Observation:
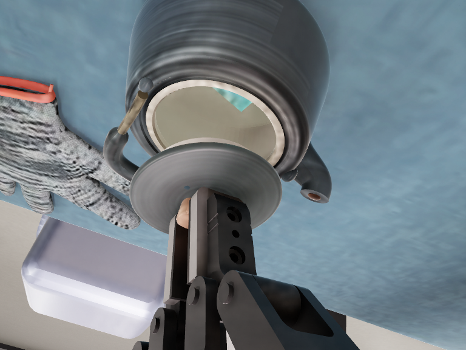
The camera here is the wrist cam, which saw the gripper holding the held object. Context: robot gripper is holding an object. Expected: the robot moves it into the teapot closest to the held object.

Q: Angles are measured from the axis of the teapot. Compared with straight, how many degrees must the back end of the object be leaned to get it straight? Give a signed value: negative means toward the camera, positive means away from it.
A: +6°
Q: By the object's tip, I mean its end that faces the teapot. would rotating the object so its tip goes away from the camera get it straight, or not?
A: no
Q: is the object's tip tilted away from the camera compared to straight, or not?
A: yes
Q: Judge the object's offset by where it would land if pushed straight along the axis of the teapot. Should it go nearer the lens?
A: Yes
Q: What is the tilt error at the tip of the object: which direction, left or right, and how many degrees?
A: Left, 13°
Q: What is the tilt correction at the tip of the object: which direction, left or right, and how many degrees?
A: Right, 13°
